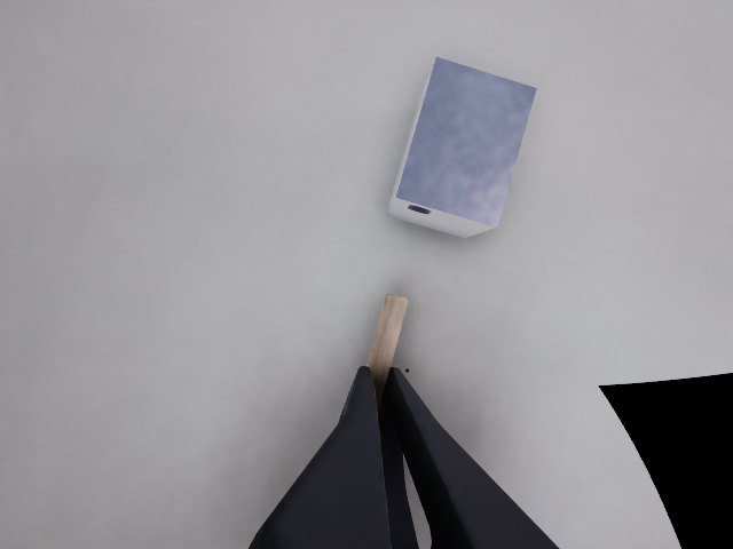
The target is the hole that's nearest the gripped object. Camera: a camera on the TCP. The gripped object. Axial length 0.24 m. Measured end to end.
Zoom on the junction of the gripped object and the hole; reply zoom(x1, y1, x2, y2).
zoom(290, 160, 520, 390)
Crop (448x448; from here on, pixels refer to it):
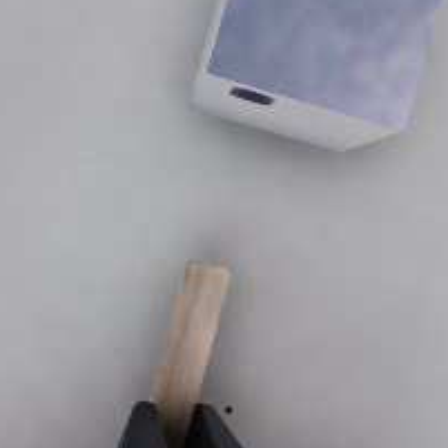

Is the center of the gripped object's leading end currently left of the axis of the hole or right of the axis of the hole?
right

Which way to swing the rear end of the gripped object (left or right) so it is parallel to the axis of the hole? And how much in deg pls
left, 1.0°

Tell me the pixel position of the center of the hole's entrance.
(252,96)

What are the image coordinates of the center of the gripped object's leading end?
(209,264)

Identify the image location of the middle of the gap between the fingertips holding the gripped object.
(163,429)

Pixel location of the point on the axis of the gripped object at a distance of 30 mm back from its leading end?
(165,430)

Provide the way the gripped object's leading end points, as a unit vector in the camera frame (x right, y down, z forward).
[0.26, -0.96, 0.03]

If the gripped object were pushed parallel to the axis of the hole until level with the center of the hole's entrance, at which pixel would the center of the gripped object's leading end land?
(258,95)
